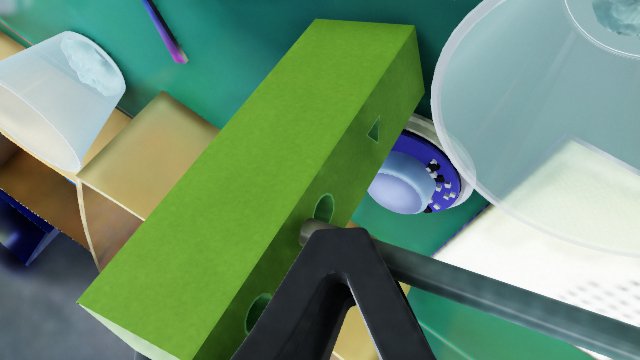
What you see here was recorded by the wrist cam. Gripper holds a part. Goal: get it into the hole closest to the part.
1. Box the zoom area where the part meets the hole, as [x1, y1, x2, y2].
[240, 180, 360, 300]
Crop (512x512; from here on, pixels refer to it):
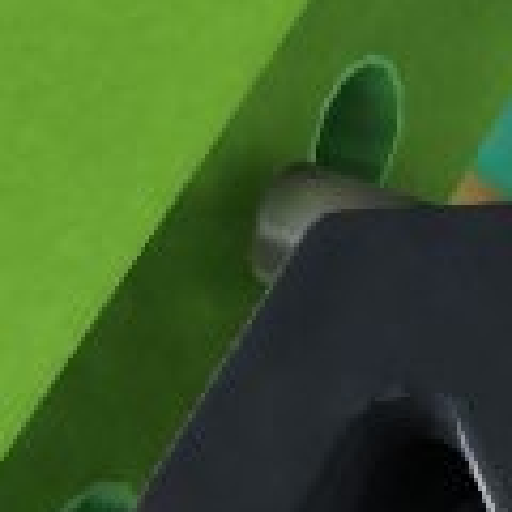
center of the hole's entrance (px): x=357, y=139
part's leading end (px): x=275, y=217
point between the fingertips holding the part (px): x=461, y=253
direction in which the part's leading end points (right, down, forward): [-0.87, -0.26, 0.42]
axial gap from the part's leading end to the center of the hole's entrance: 0.0011 m
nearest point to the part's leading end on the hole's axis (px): x=371, y=143
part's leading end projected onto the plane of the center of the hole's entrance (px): x=261, y=213
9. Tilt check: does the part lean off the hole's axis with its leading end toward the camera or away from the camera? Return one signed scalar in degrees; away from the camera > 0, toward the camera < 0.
-5.7
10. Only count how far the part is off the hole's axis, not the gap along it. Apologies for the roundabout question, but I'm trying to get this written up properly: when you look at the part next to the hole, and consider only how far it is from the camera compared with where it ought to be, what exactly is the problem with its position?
It's too close to the camera
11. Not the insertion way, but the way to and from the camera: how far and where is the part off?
9.6 mm too close to the camera
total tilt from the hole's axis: 5.9 degrees
